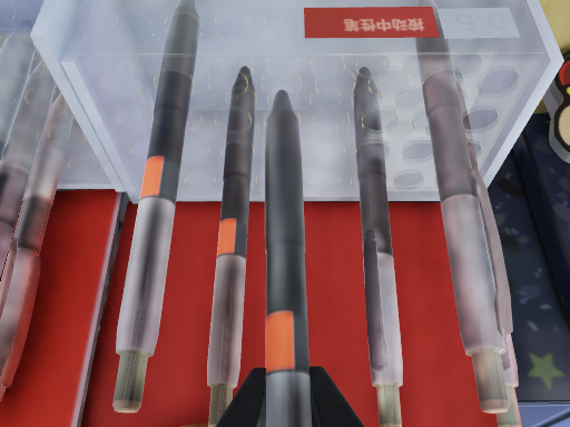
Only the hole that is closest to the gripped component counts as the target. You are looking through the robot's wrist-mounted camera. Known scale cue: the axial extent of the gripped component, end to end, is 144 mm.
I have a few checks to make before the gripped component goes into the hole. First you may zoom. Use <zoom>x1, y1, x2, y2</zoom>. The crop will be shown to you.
<zoom>210, 40, 330, 160</zoom>
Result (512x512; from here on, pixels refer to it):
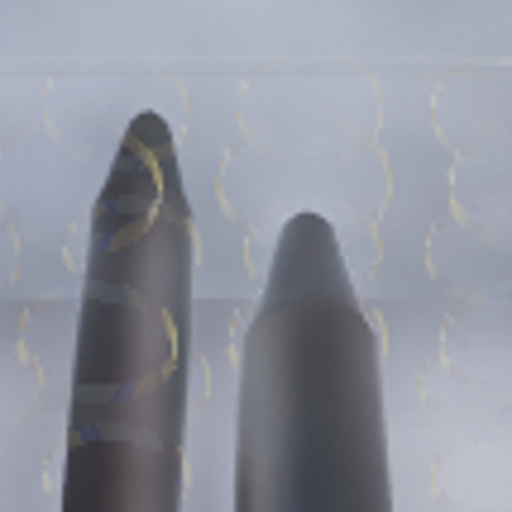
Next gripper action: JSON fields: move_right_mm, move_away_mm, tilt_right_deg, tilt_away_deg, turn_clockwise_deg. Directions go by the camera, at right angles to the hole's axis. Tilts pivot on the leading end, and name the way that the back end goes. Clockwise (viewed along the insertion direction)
{"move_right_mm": -0.2, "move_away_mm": -1.7, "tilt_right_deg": -1, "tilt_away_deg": 0, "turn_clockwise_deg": 0}
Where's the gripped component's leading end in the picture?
[307, 222]
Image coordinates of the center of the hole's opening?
[304, 192]
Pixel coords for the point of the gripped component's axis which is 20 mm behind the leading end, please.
[311, 422]
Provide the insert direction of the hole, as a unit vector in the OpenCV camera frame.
[0.00, -0.84, 0.54]
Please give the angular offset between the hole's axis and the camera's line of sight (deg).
43 degrees
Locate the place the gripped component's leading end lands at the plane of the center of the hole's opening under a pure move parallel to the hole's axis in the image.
[307, 209]
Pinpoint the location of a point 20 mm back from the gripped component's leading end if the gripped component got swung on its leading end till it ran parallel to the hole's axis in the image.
[305, 423]
